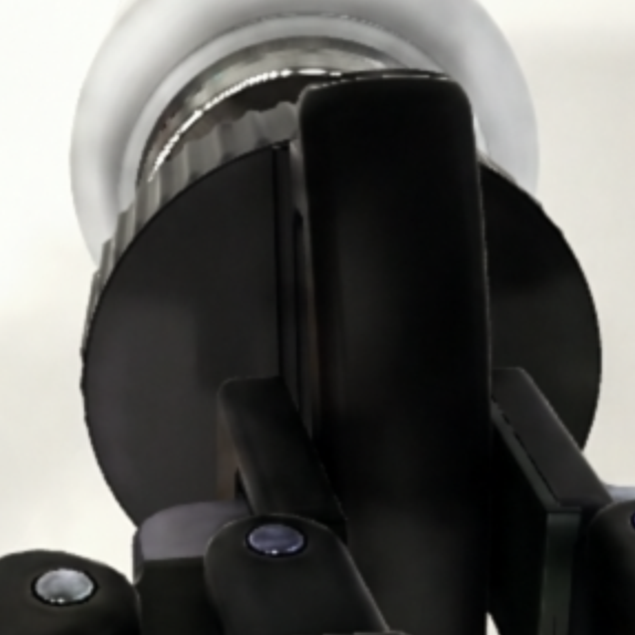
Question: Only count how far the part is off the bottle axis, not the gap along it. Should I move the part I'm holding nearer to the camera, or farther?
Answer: I should move it nearer.
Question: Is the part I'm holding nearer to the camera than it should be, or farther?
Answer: It's farther than it should be.
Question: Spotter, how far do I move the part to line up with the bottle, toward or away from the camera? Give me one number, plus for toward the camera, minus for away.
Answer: +1.3 mm
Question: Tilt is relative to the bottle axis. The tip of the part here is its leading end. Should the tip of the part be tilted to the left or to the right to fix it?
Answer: The tip should be tilted to the right.
